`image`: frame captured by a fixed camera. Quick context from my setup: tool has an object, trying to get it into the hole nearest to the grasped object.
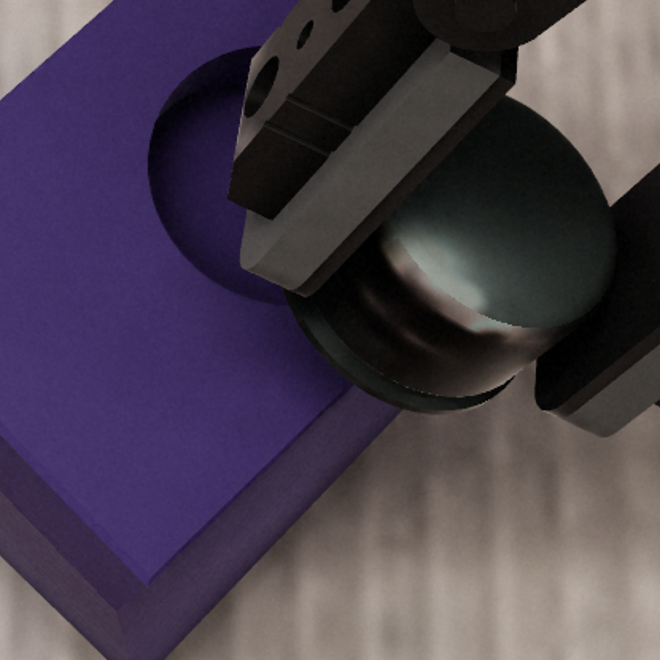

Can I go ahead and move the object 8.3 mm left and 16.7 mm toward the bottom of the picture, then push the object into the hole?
No. That move goes the wrong way. Swing the object's rear end 15° left and 12° toward the bottom of the picture, pivoting on its leading end. Shift the object 8.3 mm left and 16.7 mm toward the top of the picture. Then guide it straight in.
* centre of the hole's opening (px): (283,173)
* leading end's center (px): (402,285)
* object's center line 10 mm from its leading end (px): (455,239)
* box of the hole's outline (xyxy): [148, 45, 416, 305]
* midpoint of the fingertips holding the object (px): (462,251)
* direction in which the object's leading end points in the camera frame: [-0.36, 0.44, 0.82]
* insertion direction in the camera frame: [-0.12, 0.26, 0.96]
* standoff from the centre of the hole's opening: 13.2 mm
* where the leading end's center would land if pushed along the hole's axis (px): (363,320)
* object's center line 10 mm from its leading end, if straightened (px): (434,255)
